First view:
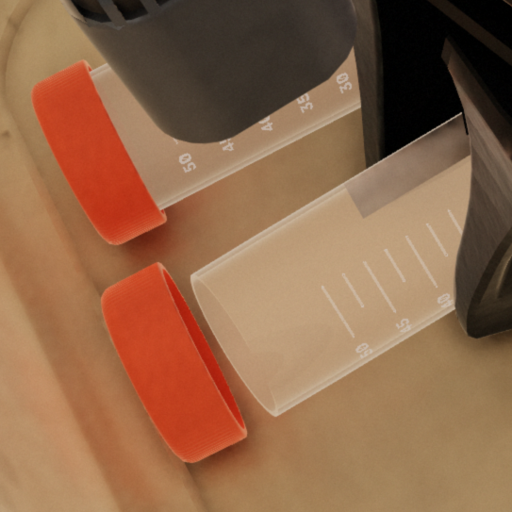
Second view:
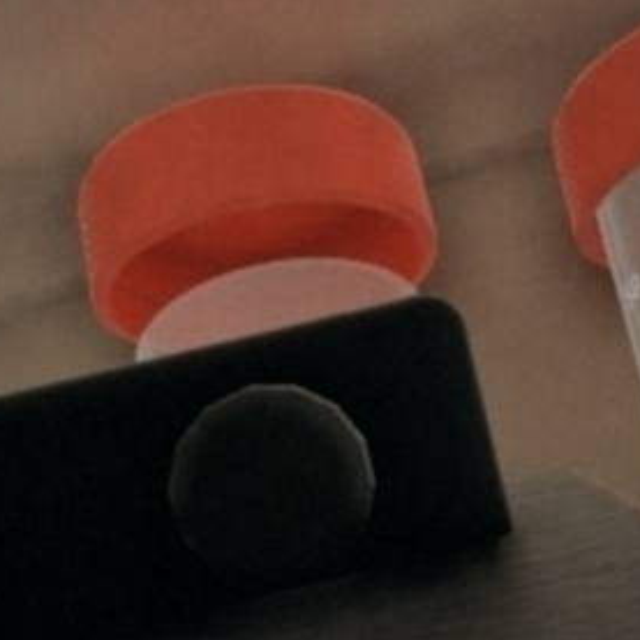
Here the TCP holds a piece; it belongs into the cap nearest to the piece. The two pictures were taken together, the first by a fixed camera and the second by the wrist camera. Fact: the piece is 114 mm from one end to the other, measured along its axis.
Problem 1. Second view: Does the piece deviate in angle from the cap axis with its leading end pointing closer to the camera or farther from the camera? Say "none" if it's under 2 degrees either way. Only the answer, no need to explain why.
farther
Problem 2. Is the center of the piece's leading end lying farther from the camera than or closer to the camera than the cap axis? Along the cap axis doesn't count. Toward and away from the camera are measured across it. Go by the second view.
farther
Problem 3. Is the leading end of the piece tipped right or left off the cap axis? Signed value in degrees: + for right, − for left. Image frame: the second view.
0
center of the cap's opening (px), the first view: (203, 348)
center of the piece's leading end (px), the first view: (234, 345)
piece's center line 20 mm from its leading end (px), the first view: (329, 287)
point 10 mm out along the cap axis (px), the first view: (253, 323)
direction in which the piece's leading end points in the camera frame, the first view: [-0.85, 0.51, 0.11]
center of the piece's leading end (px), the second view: (284, 343)
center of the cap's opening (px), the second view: (268, 282)
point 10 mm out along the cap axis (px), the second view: (286, 373)
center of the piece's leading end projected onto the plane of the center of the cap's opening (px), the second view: (275, 298)
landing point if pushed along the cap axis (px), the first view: (209, 357)
